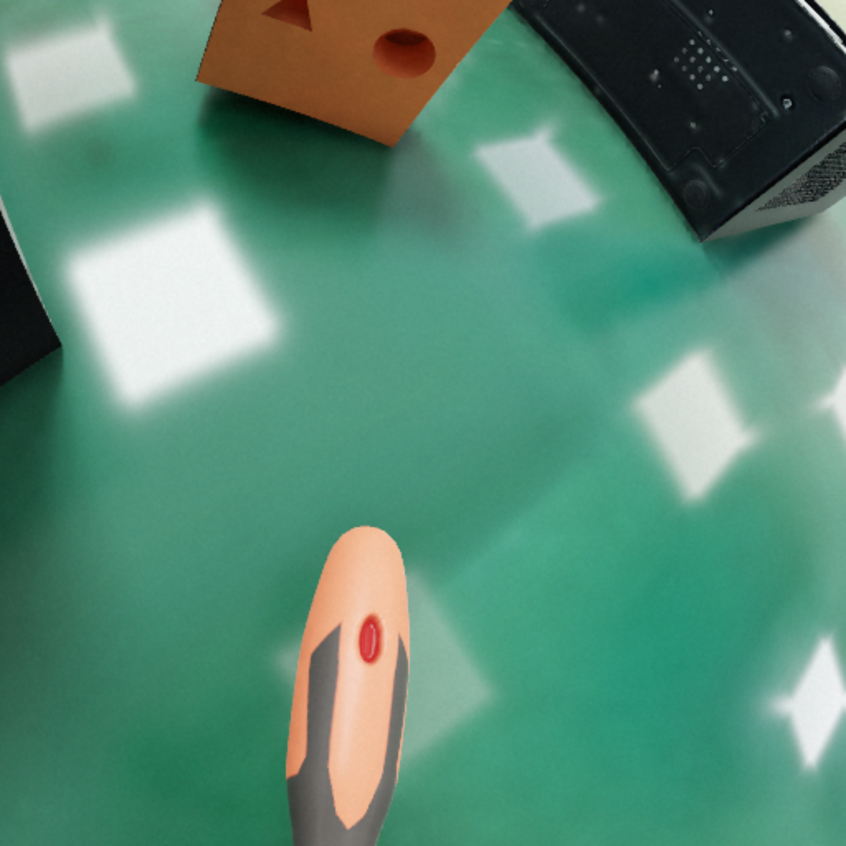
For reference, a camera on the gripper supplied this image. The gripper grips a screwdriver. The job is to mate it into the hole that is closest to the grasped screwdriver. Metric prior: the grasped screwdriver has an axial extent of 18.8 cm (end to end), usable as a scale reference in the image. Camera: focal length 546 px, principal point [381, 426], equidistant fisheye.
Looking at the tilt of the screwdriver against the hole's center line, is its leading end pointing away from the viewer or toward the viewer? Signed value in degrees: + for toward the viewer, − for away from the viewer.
-19

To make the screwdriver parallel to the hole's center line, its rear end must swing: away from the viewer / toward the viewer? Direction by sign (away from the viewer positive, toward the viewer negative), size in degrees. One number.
19

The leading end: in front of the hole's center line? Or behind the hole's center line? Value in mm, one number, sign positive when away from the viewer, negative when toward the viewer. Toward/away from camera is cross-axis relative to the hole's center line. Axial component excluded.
-0.1

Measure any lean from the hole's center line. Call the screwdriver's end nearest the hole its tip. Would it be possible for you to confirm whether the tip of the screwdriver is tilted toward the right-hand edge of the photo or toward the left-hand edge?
It is tilted toward the right-hand edge.

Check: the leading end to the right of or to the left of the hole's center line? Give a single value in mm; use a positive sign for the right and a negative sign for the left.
-2.5

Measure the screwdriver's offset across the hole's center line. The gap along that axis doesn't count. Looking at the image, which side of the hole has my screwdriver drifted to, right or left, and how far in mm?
Left, 2.5 mm

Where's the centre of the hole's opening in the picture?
[403, 54]

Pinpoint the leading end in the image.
[369, 530]

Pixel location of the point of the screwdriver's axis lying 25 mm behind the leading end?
[358, 626]

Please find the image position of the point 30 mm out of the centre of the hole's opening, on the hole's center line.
[402, 92]

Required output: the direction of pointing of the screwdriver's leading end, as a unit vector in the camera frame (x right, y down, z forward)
[0.09, -0.79, 0.61]

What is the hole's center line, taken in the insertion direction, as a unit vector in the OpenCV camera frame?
[0.05, -0.94, 0.33]

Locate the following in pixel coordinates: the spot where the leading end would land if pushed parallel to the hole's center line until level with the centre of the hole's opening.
[398, 53]
